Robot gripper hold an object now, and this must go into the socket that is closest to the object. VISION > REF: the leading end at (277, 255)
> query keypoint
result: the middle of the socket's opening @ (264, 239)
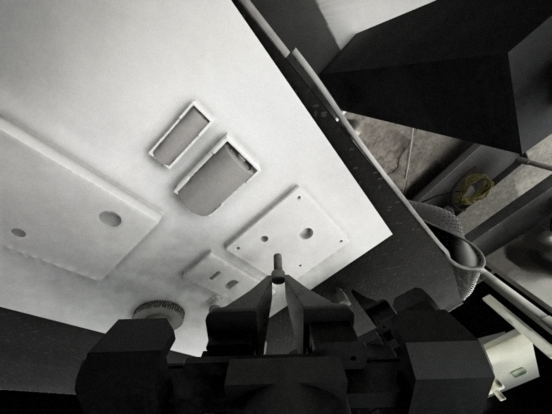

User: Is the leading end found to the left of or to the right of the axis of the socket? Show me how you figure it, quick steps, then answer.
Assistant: Leading end at (277, 255), socket at (264, 239)
Gap along the axis ≈ 31.1 mm
Pushed straight in, it lands at (272, 236)
Its miss has a component of 8.7 px right
Scale that way ≈ 0.88 px/mm
Offset = 8.7 / 0.88 = 9.9 mm
So: Right
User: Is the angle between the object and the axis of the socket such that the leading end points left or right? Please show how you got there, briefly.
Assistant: Leading end at (277, 255)
20 mm back along its center line: (278, 272)
If it were straight, that would be at (281, 271)
The difference has a component of 3.5 px left
At about 1.07 px/mm, that's 3.5 / 1.07 = 3.3 mm
Its tail end leans asin(3.3 / 20) = 9° that way, so its leading end points right
So: Right
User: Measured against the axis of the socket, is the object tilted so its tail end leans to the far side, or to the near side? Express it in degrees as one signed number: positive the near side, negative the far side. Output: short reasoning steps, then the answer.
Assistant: Leading end at (277, 255)
20 mm back along its center line: (278, 272)
If it were straight, that would be at (281, 271)
The difference has a component of 0.7 px to the far side
At about 0.71 px/mm, that's 0.7 / 0.71 = 1.0 mm
Its tail end leans asin(1.0 / 20) = 3° that way, so its leading end points to the near side
So: -3
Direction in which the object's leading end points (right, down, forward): [-0.02, -0.58, 0.81]
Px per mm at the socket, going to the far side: 0.7
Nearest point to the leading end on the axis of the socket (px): (268, 259)
